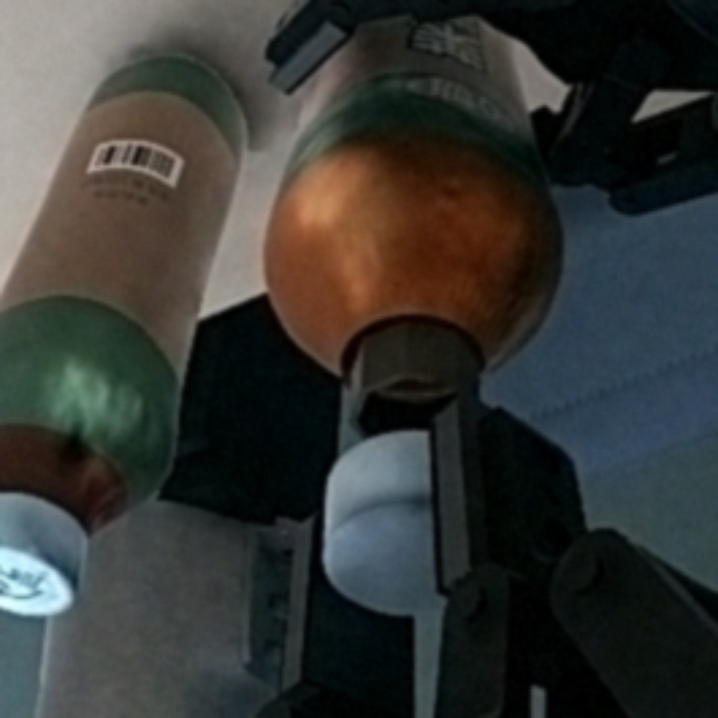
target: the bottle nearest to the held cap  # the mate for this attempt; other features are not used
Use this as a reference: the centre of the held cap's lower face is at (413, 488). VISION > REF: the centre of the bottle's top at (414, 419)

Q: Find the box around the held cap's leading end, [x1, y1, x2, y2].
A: [327, 427, 499, 542]
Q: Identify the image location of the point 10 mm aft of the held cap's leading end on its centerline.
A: (414, 532)
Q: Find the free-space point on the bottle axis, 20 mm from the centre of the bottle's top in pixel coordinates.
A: (414, 506)
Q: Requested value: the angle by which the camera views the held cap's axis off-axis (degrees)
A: 47.9
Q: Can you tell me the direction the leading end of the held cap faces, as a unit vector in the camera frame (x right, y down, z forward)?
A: [-0.05, -0.59, 0.81]
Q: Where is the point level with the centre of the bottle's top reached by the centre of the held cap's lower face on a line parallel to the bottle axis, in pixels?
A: (413, 418)
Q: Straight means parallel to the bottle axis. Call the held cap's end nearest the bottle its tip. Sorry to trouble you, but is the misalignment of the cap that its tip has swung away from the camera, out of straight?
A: Yes
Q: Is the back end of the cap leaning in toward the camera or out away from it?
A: toward
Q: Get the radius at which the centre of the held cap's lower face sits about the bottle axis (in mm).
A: 0.2
